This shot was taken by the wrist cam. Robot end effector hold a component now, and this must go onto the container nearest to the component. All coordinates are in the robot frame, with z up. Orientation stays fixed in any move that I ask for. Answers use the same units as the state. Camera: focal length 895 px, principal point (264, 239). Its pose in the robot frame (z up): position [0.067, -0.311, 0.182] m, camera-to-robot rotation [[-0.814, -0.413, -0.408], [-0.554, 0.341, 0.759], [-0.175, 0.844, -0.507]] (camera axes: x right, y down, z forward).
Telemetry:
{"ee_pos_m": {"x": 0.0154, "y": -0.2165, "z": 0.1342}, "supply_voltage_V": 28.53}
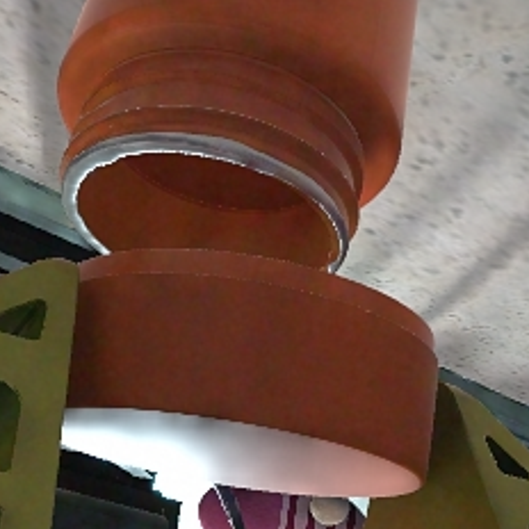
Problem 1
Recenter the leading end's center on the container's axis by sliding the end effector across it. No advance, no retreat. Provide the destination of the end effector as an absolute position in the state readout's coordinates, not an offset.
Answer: {"x": 0.0233, "y": -0.2128, "z": 0.1342}
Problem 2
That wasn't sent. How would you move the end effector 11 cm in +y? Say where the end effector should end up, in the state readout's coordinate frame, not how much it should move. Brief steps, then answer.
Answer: Now at {"x": 0.0154, "y": -0.2165, "z": 0.1342}
Move by {"x": 0.0000, "y": 0.1100, "z": 0.0000}
x: 0.0154 + 0.0000 = 0.0154
y: -0.2165 + 0.1100 = -0.1065
z: 0.1342 + 0.0000 = 0.1342
=> {"x": 0.0154, "y": -0.1065, "z": 0.1342}
